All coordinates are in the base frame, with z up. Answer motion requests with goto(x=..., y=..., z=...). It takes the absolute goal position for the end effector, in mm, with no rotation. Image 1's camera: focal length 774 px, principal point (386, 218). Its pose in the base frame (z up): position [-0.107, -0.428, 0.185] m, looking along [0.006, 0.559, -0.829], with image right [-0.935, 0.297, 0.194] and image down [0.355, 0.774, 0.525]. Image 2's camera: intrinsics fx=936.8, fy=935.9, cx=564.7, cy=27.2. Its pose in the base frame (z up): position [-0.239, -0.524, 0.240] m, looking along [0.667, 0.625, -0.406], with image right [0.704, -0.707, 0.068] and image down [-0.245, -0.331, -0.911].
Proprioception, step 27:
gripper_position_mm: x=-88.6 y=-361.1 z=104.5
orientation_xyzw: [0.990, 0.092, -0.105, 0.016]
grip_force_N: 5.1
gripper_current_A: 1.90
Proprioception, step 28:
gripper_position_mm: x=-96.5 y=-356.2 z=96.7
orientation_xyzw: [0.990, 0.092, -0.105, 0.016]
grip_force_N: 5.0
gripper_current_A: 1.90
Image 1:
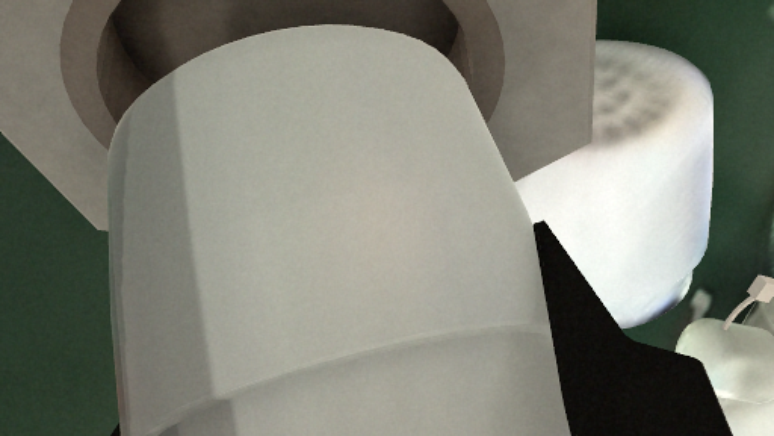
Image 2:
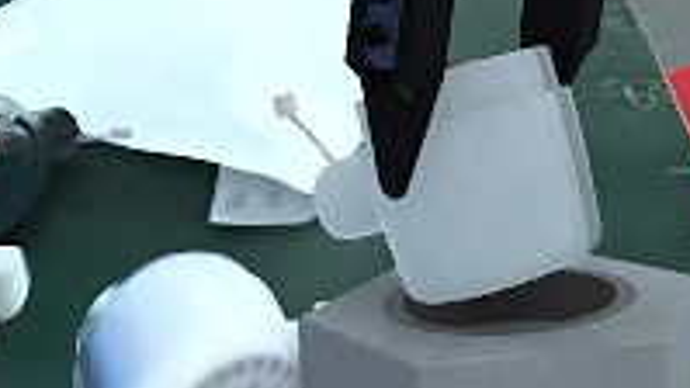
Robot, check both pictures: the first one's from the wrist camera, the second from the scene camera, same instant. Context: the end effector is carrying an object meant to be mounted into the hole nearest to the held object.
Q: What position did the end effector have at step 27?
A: x=-88.6 y=-361.1 z=104.5
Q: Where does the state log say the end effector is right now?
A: x=-96.5 y=-356.2 z=96.7
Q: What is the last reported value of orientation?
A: [0.990, 0.092, -0.105, 0.016]
